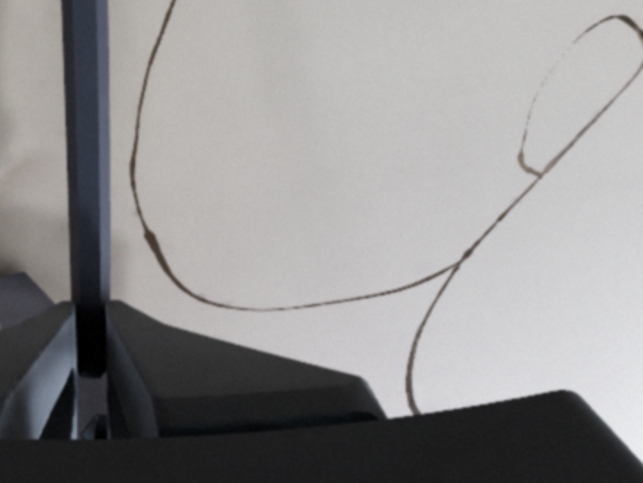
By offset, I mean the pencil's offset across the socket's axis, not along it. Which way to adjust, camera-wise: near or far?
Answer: Near.
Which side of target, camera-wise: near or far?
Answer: Far.
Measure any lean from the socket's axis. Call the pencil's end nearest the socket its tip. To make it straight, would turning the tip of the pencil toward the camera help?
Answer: No
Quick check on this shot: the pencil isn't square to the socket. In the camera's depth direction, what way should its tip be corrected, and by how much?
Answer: Away from the camera, 13°
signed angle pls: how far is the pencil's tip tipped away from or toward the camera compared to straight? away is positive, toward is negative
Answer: -13°
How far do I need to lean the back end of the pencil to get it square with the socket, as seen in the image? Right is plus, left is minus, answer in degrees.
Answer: 5°
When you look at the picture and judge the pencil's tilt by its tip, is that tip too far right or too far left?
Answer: The tip is too far right.
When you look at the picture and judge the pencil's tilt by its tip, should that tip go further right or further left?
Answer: The tip should go further left.
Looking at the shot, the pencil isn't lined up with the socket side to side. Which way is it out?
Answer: Left
